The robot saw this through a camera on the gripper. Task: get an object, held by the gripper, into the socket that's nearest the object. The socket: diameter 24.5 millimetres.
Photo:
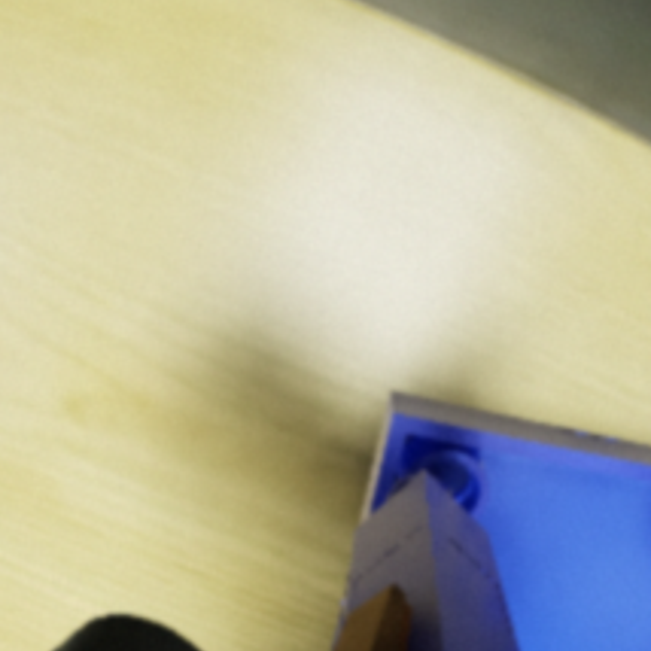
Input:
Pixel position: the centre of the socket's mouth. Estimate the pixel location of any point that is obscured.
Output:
[445, 492]
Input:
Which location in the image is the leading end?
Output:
[418, 500]
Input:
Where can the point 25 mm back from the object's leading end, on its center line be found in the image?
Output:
[421, 531]
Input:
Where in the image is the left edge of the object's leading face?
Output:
[389, 506]
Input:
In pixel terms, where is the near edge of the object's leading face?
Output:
[412, 472]
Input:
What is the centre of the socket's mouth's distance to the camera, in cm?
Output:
27.3 cm
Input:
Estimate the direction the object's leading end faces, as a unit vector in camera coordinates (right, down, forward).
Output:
[-0.09, -0.23, 0.97]
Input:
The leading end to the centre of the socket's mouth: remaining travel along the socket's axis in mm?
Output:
Hard to tell from this far: about 0 to 24 mm. A closer look would help.
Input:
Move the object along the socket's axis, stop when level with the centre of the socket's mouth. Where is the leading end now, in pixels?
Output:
[417, 491]
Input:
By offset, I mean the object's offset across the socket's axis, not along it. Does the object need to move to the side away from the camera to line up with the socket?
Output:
Yes
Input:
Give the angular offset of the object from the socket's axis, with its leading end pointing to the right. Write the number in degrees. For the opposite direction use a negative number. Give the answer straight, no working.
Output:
2
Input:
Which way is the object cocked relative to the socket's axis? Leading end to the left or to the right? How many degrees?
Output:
2° right
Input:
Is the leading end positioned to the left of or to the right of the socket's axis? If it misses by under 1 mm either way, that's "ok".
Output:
Left
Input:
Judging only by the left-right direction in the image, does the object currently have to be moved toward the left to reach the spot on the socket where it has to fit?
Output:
No
